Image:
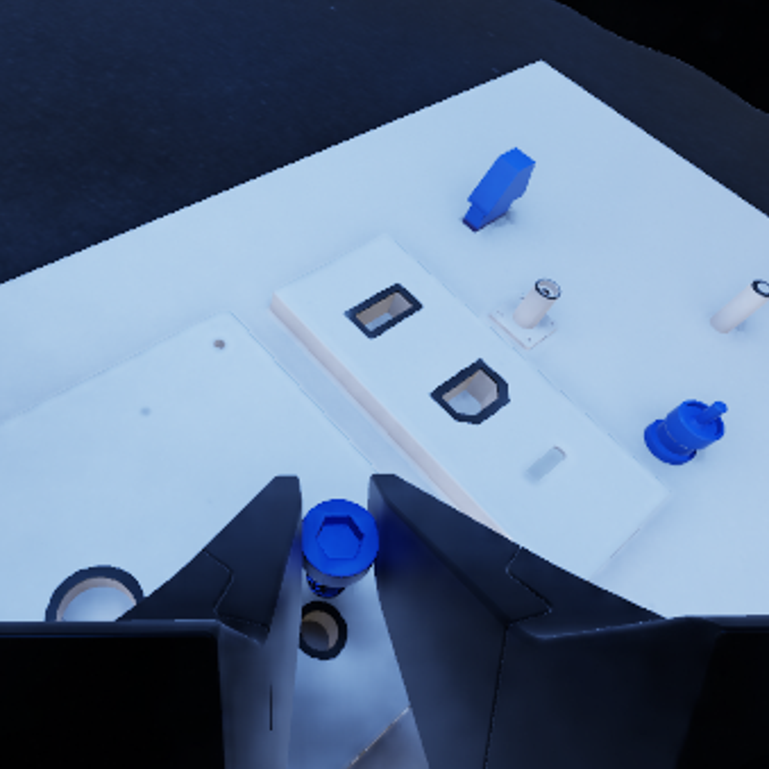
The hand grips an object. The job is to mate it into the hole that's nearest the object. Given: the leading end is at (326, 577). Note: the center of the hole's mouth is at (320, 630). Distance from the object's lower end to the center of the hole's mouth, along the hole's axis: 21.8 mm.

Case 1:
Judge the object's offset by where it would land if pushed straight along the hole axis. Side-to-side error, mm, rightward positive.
-3.2 mm
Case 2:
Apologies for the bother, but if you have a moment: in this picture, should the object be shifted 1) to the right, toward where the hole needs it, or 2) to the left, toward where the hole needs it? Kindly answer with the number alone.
1
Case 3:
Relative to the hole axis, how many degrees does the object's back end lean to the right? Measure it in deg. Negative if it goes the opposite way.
-10
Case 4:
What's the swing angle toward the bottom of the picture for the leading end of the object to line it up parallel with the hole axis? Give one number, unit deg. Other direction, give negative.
4
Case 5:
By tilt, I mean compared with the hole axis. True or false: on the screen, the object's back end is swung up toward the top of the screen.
False
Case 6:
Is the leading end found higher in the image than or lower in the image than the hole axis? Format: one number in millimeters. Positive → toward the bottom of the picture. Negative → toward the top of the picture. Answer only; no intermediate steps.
-5.4
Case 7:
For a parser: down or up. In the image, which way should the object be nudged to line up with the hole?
down
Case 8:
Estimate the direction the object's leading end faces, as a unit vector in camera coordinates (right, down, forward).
[0.04, 0.45, 0.89]
